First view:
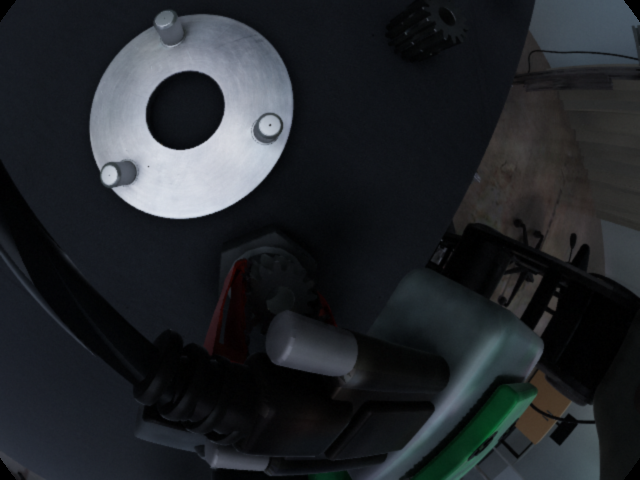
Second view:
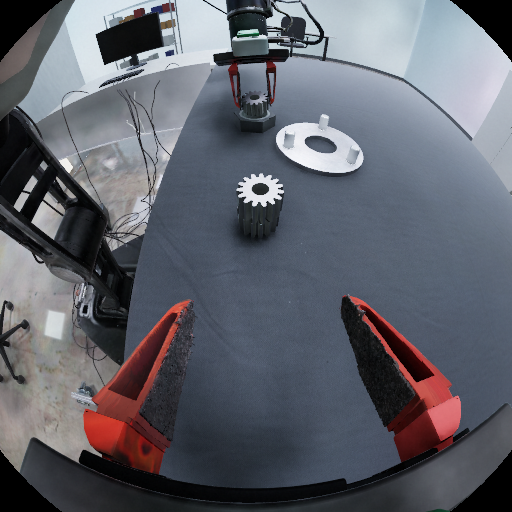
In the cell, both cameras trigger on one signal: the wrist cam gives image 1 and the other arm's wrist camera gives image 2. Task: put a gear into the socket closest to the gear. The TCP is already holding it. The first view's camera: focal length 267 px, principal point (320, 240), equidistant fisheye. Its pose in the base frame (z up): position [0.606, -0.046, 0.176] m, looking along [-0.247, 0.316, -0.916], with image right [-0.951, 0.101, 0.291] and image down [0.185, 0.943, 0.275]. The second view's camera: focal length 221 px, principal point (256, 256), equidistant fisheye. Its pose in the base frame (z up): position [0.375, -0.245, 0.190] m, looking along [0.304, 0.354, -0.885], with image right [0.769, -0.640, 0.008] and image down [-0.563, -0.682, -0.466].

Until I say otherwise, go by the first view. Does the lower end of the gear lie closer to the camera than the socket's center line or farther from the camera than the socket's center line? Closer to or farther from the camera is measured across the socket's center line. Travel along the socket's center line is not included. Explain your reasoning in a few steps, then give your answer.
The first view: leading end at (266, 288), socket at (266, 285)
The second view: leading end at (255, 109), socket at (254, 113)
Let g be the gap along the axis, d the offset away from the first view's camera, and s the offset to the right in the first view
s ≈ -0.4 mm
In the first view it looks 1.9 mm out along the axis: 0.44 g + 0.9 d = 1.9
In the second view it looks 7.3 mm out along the axis: 0.9 g + 0.32 d - 0.29 s = 7.3
Solving: g = 8.8 mm, d = -2.2 mm
Answer: Closer

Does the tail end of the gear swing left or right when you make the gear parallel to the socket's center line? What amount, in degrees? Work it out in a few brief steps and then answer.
Leading end at (266, 288)
20 mm back along its center line: (277, 297)
If it were straight, that would be at (271, 304)
The difference has a component of 7.8 px right
At about 1.85 px/mm, that's 7.8 / 1.85 = 4.2 mm
Its tail end leans asin(4.2 / 20) = 12° that way, so its leading end points left
Answer: Left, 12°

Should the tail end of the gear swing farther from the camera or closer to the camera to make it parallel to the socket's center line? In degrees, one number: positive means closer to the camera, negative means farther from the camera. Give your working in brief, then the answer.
Leading end at (266, 288)
20 mm back along its center line: (277, 297)
If it were straight, that would be at (271, 304)
The difference has a component of 4.2 px closer to the camera
At about 1.6 px/mm, that's 4.2 / 1.6 = 2.6 mm
Its tail end leans asin(2.6 / 20) = 7° that way, so its leading end points farther from the camera
Answer: -7
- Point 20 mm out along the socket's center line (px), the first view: (270, 299)
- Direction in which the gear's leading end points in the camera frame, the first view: [-0.46, -0.10, 0.88]
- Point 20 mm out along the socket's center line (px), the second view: (254, 102)
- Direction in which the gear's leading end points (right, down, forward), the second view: [0.06, 0.24, 0.97]
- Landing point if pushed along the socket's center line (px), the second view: (255, 113)
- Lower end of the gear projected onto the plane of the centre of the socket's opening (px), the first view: (265, 282)
